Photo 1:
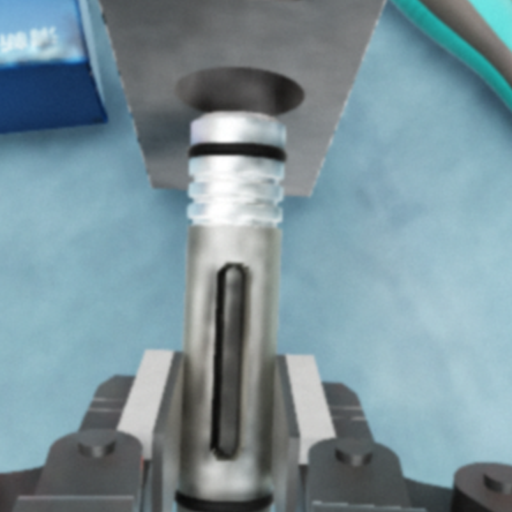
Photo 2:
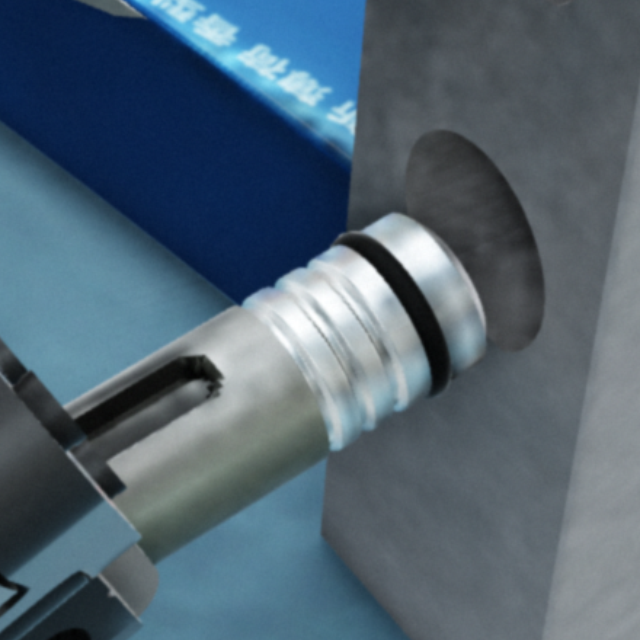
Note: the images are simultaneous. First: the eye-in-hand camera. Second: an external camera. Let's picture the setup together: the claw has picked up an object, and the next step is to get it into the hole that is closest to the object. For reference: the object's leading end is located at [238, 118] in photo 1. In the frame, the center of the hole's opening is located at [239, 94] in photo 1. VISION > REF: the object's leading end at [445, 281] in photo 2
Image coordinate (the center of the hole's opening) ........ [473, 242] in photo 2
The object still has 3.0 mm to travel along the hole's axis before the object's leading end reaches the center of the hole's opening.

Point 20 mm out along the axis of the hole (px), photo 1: [234, 201]
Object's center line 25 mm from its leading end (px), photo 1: [233, 253]
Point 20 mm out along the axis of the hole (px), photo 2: [305, 315]
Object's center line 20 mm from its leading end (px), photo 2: [280, 382]
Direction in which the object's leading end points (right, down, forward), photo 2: [0.78, -0.50, 0.38]
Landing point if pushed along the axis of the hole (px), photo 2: [470, 271]
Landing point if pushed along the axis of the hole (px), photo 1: [239, 102]
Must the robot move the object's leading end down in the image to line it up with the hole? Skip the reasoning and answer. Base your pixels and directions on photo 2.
No
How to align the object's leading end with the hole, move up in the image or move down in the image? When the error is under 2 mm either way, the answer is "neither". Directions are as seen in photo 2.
Up
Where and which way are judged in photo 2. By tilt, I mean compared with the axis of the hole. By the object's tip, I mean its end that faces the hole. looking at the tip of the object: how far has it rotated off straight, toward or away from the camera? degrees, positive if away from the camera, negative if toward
-8°
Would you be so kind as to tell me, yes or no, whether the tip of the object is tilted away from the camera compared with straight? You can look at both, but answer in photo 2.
No
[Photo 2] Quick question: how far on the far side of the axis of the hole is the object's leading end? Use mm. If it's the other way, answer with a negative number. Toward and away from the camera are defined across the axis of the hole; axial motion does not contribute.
+3.1
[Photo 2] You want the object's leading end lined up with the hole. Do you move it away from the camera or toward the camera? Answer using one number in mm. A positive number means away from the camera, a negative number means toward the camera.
-3.1
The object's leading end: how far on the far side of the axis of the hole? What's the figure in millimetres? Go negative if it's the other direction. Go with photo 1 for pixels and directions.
+4.0
